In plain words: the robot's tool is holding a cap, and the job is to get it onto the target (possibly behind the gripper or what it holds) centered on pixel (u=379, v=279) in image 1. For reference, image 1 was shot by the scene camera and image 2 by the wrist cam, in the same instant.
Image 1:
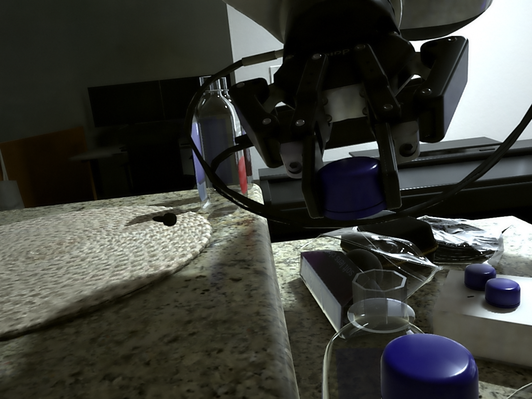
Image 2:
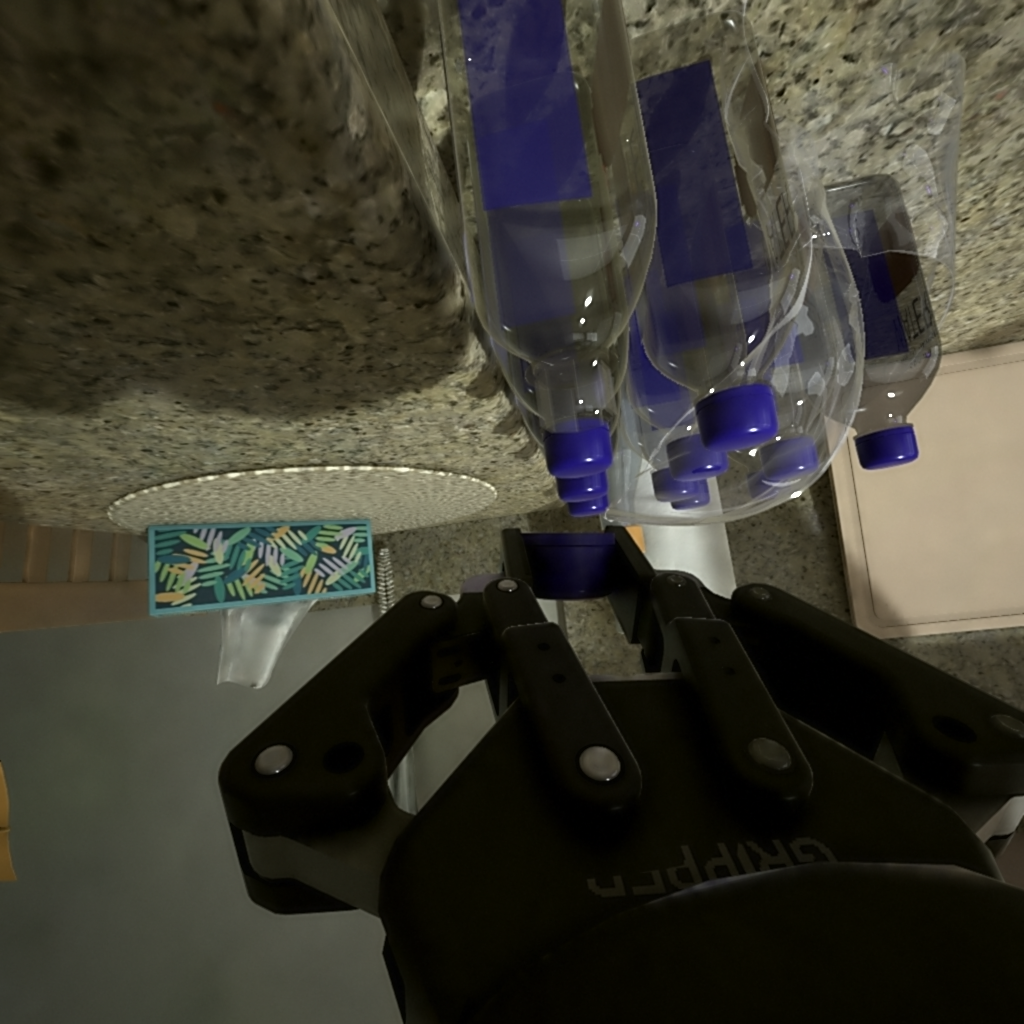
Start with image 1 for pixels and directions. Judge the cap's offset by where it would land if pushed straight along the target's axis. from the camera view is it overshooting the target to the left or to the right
to the left
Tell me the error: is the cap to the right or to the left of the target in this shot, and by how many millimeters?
To the left, 9.4 millimeters
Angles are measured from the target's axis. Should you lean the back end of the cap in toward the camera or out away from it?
away
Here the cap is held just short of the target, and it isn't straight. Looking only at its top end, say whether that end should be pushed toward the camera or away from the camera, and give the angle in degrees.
Away from the camera, 7°
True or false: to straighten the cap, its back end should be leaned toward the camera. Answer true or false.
false
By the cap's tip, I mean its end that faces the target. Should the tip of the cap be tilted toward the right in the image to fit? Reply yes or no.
no
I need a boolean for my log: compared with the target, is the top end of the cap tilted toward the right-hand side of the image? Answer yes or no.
no
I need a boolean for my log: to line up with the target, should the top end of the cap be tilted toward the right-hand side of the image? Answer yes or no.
yes
